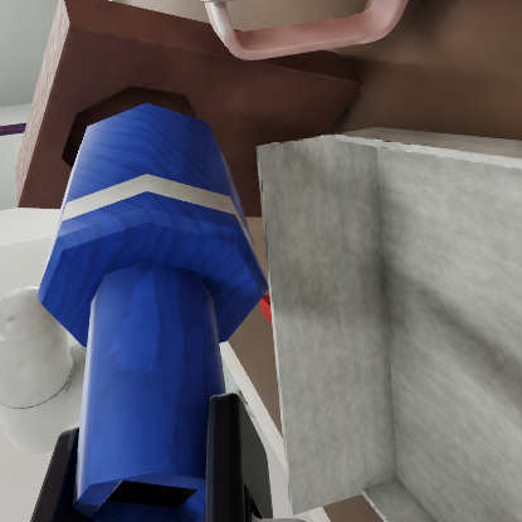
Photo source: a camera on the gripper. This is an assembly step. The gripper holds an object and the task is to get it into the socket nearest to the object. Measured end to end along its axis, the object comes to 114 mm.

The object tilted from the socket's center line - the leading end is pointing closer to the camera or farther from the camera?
farther
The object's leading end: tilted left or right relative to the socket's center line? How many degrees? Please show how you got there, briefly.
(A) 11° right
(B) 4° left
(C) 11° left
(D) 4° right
Leading end at (149, 169)
50 mm back along its center line: (151, 268)
If it were straight, that would be at (185, 277)
The difference has a component of 28.9 px left
At about 3.05 px/mm, that's 28.9 / 3.05 = 9.5 mm
Its tail end leans asin(9.5 / 50) = 11° that way, so its leading end points right
So: A
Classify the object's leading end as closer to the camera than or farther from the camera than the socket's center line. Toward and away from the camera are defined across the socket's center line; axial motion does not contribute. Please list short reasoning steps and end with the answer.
Leading end at (149, 169), socket at (134, 143)
Gap along the axis ≈ 28.7 mm
Pushed straight in, it lands at (134, 123)
Its miss has a component of 19.2 px closer to the camera
Scale that way ≈ 1.56 px/mm
Offset = 19.2 / 1.56 = 12.3 mm
So: closer
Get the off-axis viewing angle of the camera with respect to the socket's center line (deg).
46
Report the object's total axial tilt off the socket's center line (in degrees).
15
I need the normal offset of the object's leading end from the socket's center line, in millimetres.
12.6
